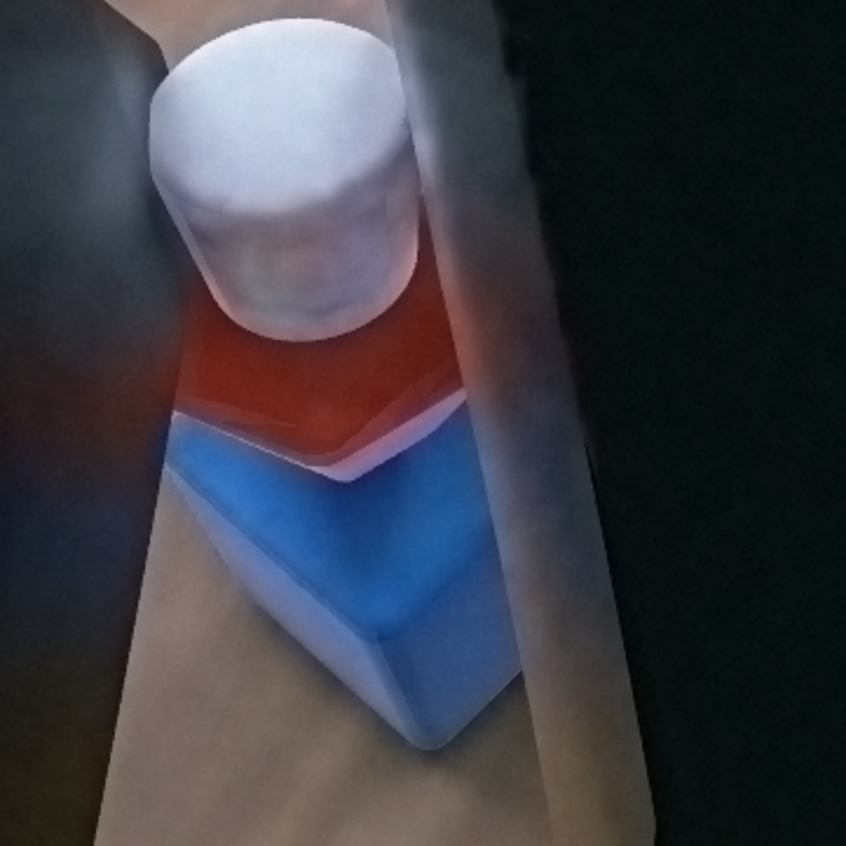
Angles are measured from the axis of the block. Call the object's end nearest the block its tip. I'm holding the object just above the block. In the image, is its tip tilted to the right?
No
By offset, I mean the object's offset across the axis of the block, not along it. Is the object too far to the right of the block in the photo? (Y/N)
N
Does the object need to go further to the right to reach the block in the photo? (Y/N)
Y
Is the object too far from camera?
No
